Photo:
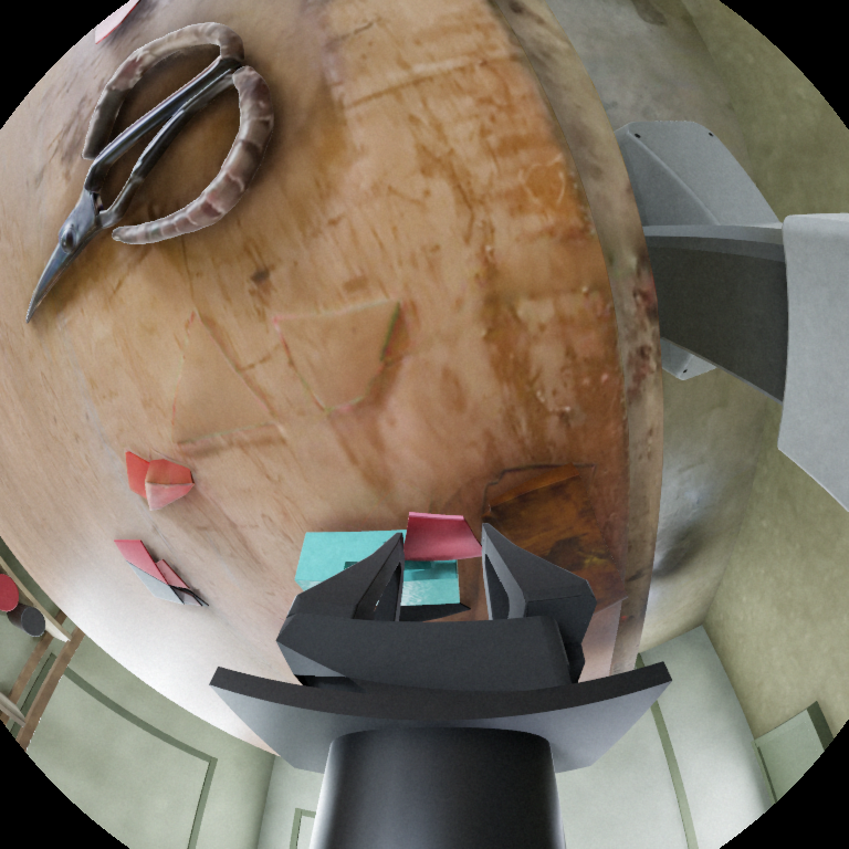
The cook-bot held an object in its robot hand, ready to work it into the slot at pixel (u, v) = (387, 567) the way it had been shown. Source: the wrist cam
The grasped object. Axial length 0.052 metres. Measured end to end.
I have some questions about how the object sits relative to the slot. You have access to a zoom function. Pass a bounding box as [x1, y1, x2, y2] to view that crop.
[280, 350, 650, 720]
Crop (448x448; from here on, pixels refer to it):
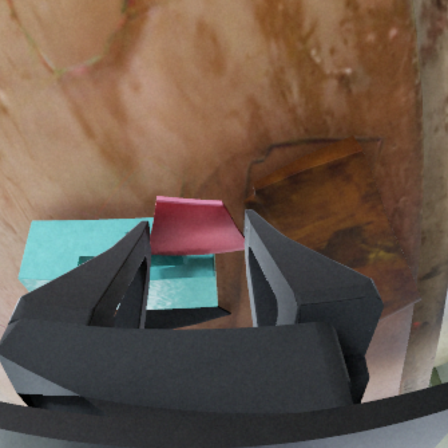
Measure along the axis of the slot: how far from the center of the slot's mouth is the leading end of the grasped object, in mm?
4.4 mm
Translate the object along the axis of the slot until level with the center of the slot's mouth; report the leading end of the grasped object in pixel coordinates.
x=199, y=257
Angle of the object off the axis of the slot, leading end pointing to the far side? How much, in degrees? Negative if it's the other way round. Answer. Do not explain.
11
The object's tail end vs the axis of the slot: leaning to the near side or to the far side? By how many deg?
11° to the near side
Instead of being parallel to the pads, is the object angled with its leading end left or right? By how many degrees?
4° right
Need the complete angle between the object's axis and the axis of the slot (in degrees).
11
